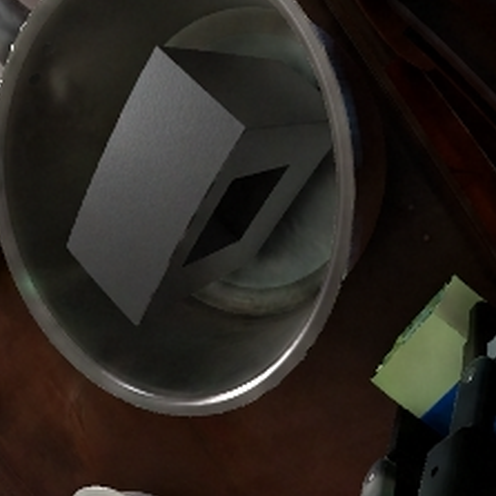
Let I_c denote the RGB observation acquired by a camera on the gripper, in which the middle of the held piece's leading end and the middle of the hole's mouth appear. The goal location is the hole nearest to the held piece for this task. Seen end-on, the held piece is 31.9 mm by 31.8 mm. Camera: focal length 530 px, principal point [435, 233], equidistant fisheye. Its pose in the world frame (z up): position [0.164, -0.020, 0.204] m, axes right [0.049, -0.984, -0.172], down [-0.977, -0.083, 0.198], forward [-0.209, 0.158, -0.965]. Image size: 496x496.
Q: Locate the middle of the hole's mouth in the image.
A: [236, 213]
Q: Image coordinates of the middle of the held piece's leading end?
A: [413, 325]
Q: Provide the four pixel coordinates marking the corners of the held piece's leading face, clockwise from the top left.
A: [454, 274], [433, 312], [369, 381], [399, 336]
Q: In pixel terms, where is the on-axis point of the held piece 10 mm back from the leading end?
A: [438, 345]
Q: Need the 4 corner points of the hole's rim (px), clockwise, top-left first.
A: [232, 179], [290, 164], [240, 240], [180, 268]
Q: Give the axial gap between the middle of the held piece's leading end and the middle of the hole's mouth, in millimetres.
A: 67.1
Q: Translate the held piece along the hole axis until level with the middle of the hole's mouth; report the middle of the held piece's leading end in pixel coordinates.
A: [257, 188]
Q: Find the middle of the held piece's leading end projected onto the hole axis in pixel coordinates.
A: [391, 351]
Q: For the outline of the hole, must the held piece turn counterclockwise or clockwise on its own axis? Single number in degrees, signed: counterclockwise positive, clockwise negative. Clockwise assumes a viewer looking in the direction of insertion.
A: -2
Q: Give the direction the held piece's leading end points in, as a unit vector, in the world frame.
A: [0.59, 0.81, 0.00]
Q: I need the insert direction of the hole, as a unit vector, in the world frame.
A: [0.60, 0.80, 0.00]
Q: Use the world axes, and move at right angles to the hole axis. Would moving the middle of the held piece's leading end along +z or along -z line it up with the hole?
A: +z
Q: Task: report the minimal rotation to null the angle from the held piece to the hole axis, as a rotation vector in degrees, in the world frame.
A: [0, 0, -1]
